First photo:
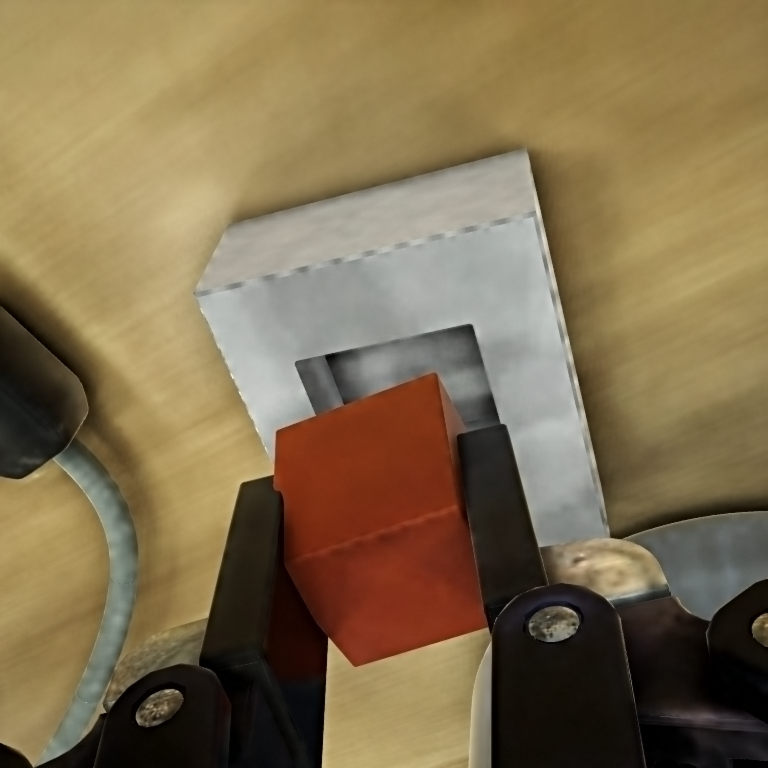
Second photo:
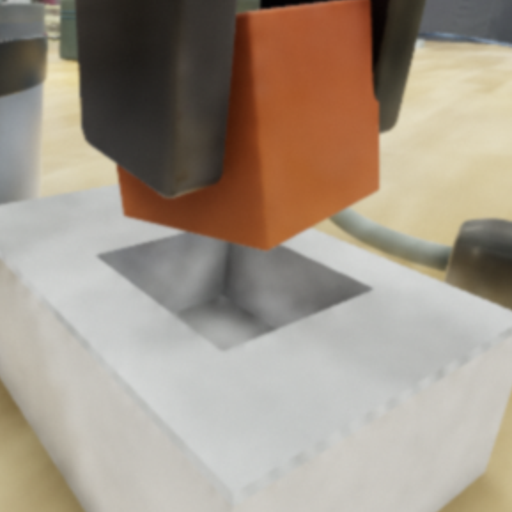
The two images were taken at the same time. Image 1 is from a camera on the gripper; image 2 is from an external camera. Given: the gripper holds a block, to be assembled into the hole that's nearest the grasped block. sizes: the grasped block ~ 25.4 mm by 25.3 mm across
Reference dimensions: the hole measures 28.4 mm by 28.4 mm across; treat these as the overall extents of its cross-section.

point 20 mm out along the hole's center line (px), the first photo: (398, 499)
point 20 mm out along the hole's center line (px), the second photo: (240, 137)

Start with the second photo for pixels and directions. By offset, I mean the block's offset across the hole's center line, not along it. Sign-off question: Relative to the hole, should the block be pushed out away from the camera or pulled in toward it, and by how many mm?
In toward the camera, 1 mm

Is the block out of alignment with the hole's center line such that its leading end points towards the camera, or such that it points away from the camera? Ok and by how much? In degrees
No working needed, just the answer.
towards, 1 deg

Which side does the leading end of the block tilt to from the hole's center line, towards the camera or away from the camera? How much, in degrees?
towards, 1 deg
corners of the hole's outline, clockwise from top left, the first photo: (293, 361), (472, 322), (513, 468), (349, 497)
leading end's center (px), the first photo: (388, 456)
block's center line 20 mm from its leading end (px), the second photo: (235, 60)

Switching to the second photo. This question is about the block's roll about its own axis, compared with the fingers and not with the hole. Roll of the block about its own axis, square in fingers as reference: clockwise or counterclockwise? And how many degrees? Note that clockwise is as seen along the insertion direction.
counterclockwise, 9 deg
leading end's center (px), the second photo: (247, 204)
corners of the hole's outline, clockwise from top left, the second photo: (94, 255), (230, 221), (375, 288), (222, 352)
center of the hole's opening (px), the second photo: (227, 271)
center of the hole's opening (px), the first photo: (406, 416)
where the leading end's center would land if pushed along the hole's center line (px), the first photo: (393, 416)
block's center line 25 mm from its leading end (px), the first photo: (401, 592)

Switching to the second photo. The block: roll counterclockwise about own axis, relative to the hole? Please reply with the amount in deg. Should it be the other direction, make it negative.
7

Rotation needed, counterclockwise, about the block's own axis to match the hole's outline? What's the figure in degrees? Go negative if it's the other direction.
-7
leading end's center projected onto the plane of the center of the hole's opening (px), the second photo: (240, 269)

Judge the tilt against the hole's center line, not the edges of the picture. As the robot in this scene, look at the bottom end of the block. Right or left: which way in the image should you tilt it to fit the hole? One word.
left

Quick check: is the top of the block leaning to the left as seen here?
Yes.

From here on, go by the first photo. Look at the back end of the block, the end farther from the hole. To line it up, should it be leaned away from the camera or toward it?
Toward it

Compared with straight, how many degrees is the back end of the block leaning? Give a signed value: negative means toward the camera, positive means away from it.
+6°
